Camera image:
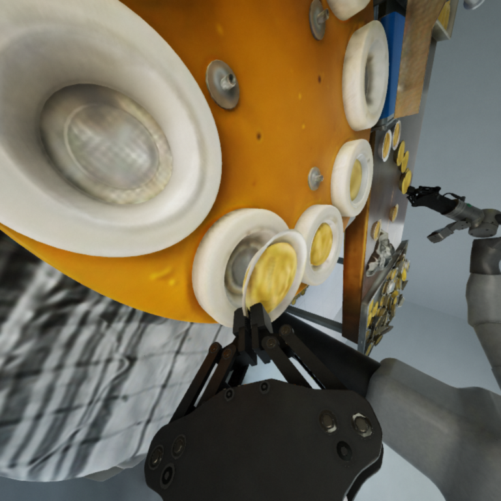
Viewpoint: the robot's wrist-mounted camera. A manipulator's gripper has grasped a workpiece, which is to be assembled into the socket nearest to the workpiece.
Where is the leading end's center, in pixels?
[265, 272]

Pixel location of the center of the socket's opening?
[258, 271]

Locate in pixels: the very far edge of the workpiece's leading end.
[279, 277]

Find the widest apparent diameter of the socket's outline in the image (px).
83 px

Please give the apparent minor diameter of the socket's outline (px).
54 px

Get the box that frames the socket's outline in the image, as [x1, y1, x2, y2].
[224, 230, 283, 310]

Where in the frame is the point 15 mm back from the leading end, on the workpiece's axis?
[280, 280]

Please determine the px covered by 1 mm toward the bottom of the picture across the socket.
1.2

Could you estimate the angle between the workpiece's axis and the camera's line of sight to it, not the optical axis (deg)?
57 degrees

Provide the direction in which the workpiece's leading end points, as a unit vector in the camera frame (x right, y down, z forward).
[-0.71, -0.30, 0.64]

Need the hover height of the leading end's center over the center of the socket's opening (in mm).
12.6 mm

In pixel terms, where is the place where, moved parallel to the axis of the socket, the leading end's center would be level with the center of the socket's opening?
[254, 267]

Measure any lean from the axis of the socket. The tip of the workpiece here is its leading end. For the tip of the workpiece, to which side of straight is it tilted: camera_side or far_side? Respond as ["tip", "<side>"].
["tip", "camera_side"]

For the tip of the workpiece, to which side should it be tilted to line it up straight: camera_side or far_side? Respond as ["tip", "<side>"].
["tip", "far_side"]

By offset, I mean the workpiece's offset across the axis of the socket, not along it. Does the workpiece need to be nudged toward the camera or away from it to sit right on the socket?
Away from it

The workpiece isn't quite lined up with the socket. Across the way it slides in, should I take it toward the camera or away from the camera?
away

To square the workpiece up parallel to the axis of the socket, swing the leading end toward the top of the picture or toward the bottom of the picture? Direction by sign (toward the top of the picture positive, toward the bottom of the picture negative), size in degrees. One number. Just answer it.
-4

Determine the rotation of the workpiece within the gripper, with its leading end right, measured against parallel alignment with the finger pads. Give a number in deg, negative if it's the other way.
-43
